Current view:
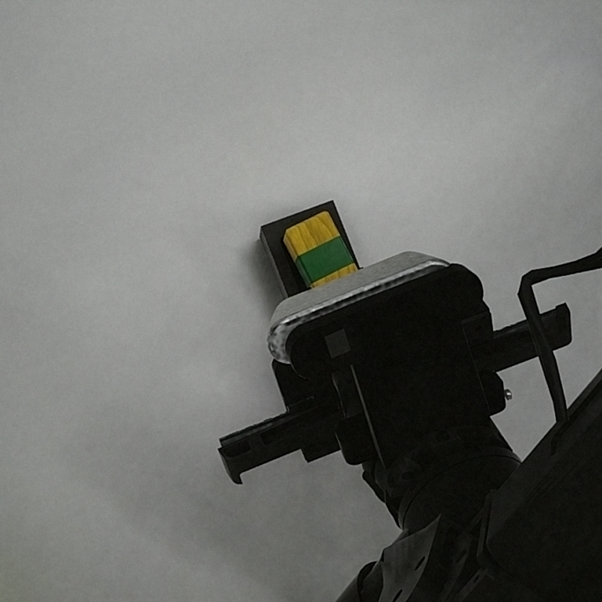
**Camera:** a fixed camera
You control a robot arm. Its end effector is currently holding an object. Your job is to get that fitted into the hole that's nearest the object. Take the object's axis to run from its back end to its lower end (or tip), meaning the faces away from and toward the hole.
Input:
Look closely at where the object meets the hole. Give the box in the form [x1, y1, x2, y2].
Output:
[180, 130, 380, 330]
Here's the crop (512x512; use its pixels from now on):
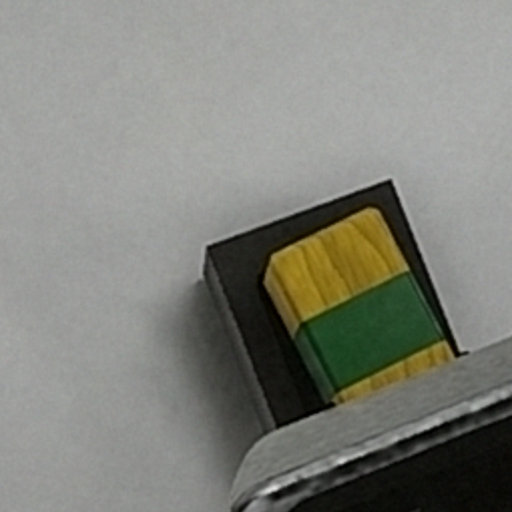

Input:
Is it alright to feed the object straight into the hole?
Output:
Not yet. Roll the object 5.9° clockwise, as seen from its back end. Shift the object 2.7 mm to the left and 1.8 mm toward the bottom of the picture. Then push it straight in.

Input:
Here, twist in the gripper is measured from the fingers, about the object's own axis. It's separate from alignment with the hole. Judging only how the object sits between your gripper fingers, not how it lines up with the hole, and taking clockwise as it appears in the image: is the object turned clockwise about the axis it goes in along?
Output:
No

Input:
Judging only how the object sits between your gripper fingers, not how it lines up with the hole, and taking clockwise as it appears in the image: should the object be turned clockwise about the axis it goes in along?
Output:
Yes

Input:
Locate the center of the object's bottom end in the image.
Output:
[362, 348]

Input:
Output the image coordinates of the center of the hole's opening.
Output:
[349, 357]

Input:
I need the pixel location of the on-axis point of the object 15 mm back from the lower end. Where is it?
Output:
[369, 336]

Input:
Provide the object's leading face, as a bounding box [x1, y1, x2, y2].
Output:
[259, 225, 466, 473]

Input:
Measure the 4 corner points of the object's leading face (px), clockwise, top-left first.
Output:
[259, 277], [365, 225], [466, 419], [359, 473]

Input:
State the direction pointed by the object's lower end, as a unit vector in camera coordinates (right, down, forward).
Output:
[-0.08, 0.13, 0.99]

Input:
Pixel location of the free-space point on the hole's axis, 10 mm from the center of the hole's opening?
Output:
[353, 350]

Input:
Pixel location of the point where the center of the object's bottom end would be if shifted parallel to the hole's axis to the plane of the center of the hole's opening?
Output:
[362, 349]
